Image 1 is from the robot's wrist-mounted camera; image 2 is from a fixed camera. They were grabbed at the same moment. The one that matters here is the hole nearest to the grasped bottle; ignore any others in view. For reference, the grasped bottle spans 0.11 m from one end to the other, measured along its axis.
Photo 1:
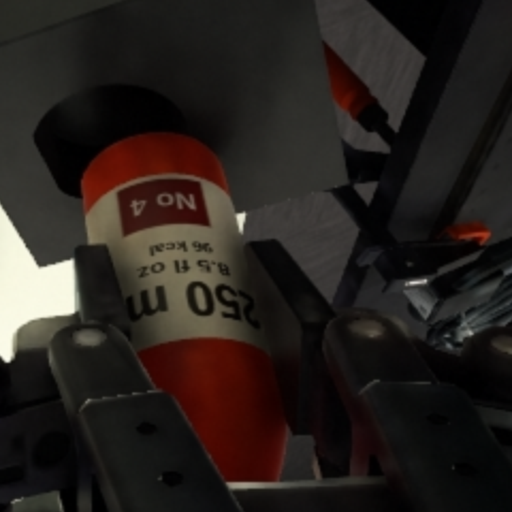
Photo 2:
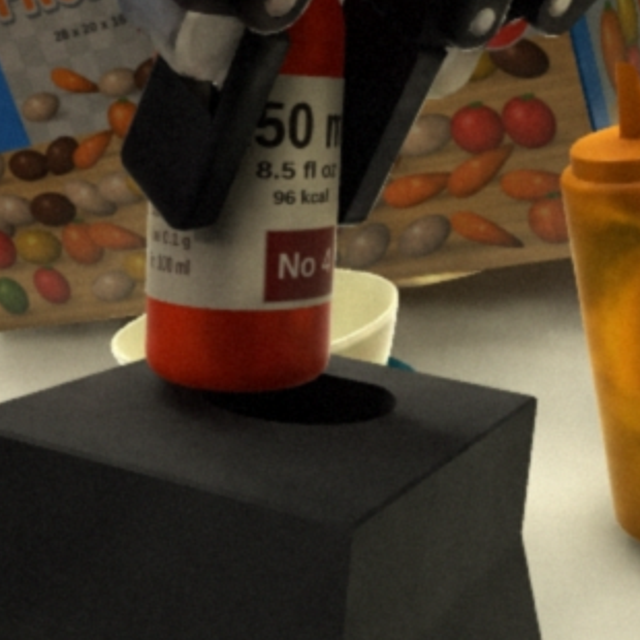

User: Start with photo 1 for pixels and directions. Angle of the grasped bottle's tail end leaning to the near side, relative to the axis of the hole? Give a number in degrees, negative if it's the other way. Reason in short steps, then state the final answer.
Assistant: If it were straight, the grasped bottle would be seen about 45° from end-on
It's seen about 48° from end-on
Its tail end leans 48 - 45 = 3° to the far side, so its leading end points to the near side
So: -3
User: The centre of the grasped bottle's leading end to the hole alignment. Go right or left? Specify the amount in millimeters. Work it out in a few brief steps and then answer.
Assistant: Leading end at (149, 175), hole at (110, 146)
Gap along the axis ≈ 3.1 mm
Pushed straight in, it lands at (147, 166)
Its miss has a component of 33.6 px right
Scale that way ≈ 4.36 px/mm
Offset = 33.6 / 4.36 = 7.7 mm
So: Left, 7.7 mm
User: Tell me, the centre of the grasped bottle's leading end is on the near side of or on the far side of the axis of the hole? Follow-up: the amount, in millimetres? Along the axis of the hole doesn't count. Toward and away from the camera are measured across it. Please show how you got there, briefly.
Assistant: Photo 1: leading end at (149, 175), hole at (110, 146)
Photo 2: leading end at (237, 373), hole at (299, 393)
Let g be the gap along the axis, d the offset away from photo 1's camera, and s the offset to the right in photo 1
s ≈ 7.7 mm
In photo 1 it looks 8.0 mm out along the axis: 0.68 g + 0.73 d - 0.02 s = 8.0
In photo 2 it looks 2.7 mm out along the axis: 0.96 g + 0.17 d - 0.22 s = 2.7
Solving: g = 3.1 mm, d = 8.3 mm
So: Far side, 8.3 mm
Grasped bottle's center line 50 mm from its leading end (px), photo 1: (186, 369)
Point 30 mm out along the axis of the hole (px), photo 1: (124, 246)
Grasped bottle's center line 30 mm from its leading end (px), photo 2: (243, 207)
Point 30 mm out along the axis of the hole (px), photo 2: (313, 230)
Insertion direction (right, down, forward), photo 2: [-0.10, 0.98, 0.15]
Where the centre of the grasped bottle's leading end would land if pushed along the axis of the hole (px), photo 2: (236, 390)
